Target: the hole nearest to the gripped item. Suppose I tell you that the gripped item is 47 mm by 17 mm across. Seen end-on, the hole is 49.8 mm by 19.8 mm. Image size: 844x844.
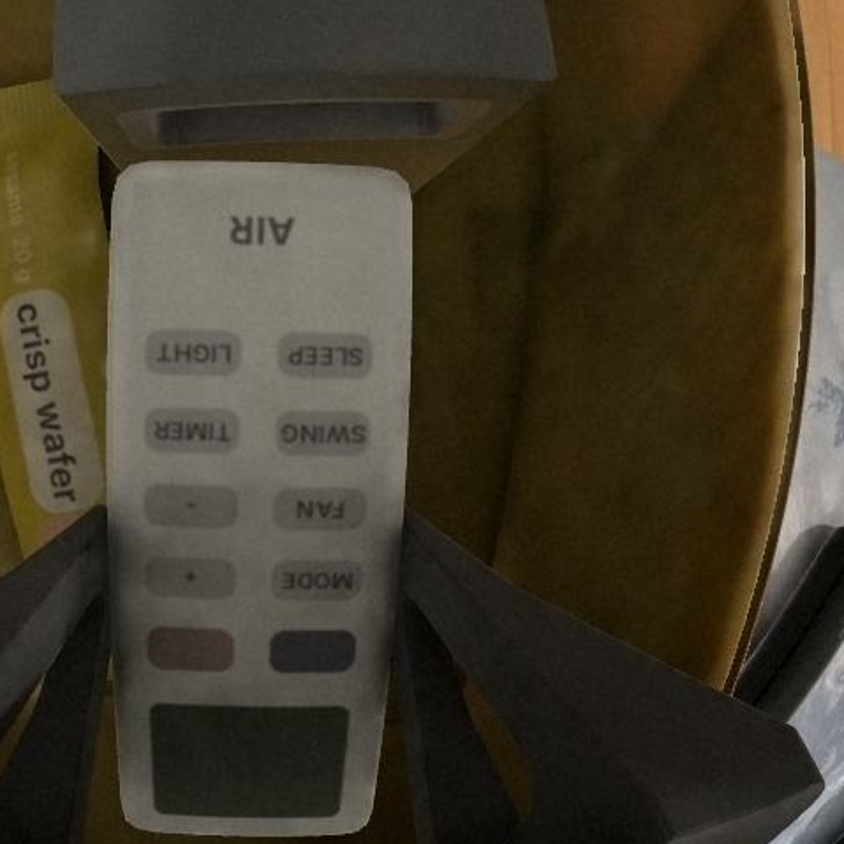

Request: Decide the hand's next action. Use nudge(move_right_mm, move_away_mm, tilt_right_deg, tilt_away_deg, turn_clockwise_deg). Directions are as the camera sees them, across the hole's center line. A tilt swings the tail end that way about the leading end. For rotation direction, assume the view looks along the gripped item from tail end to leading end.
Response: nudge(7.3, -1.2, 4, 1, 0)
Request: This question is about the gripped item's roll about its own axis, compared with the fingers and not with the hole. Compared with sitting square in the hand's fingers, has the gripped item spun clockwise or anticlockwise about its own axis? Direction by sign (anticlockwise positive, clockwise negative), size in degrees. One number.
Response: 1
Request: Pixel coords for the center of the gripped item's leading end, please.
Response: [262, 170]
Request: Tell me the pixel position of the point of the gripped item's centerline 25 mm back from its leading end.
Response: [259, 323]
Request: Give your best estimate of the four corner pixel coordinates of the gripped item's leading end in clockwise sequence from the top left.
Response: [122, 157], [404, 164], [383, 187], [139, 181]
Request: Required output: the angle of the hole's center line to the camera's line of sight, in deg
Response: 73
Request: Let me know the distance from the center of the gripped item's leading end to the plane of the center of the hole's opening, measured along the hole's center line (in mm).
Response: 7.6
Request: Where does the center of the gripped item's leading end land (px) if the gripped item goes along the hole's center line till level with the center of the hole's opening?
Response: [260, 126]
